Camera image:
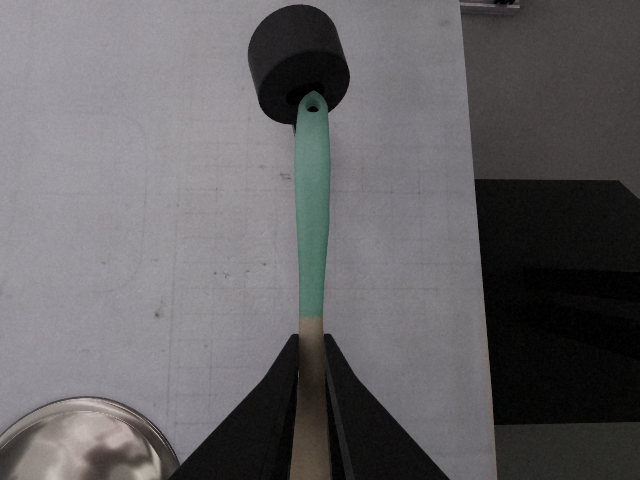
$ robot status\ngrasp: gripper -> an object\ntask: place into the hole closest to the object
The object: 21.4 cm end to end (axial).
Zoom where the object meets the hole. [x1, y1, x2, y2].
[230, 50, 380, 200]
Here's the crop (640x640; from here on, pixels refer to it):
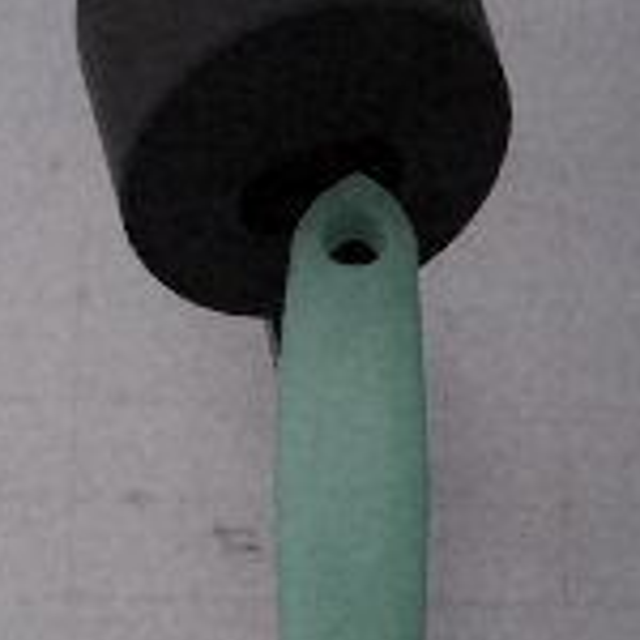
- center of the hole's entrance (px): [320, 191]
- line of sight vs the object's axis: 52 deg

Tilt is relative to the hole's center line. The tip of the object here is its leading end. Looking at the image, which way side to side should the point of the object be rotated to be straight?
Left

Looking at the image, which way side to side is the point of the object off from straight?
Right
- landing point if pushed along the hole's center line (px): [354, 179]
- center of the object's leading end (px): [357, 190]
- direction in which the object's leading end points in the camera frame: [0.00, -1.00, 0.08]
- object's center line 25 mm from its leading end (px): [356, 393]

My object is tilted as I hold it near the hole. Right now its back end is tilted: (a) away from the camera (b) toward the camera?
b

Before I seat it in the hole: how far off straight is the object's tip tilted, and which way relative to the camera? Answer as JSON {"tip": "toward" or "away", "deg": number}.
{"tip": "away", "deg": 3}
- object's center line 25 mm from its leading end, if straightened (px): [415, 387]

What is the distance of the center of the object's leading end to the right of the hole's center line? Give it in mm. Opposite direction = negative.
4

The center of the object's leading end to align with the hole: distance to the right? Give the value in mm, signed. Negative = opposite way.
-4
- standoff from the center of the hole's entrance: 1 mm
